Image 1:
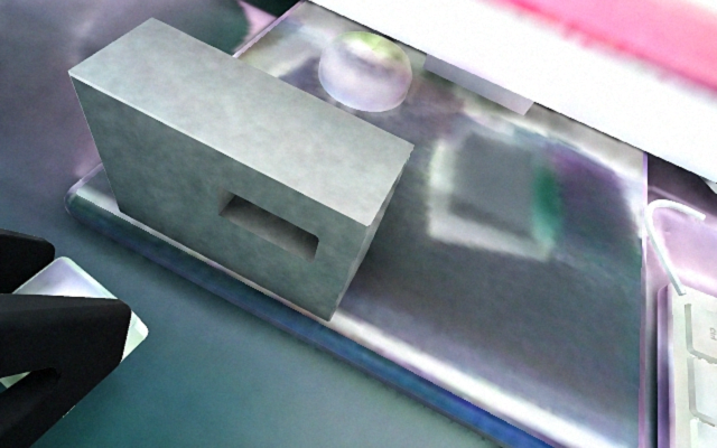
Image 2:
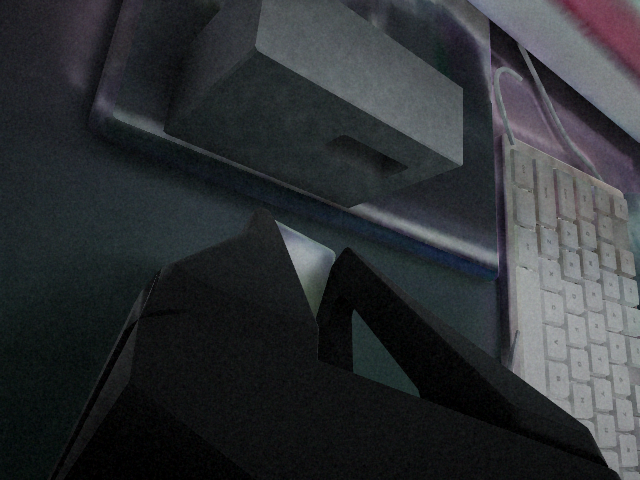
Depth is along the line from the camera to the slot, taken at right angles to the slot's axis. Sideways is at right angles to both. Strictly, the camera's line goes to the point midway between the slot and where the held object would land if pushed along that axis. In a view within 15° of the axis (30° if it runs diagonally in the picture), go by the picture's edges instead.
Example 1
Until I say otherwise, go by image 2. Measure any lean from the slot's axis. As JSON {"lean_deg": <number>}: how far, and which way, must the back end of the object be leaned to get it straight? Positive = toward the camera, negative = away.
{"lean_deg": -2}

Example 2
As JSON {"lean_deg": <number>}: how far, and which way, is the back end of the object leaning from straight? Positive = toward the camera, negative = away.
{"lean_deg": 2}

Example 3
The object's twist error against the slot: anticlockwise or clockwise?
The twist error is anticlockwise.

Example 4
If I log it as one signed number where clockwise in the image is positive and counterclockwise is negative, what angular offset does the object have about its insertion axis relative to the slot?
-6°

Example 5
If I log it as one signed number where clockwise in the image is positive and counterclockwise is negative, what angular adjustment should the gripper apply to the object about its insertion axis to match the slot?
6°

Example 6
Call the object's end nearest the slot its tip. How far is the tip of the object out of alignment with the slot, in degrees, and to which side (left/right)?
12 degrees, right

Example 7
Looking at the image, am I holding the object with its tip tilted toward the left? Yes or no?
No

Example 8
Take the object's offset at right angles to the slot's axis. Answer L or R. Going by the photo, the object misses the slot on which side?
L

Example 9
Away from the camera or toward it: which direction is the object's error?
Toward the camera.

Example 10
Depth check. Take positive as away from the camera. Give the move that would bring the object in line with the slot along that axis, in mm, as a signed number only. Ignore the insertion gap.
+10.1

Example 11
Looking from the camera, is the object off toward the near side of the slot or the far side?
Near side
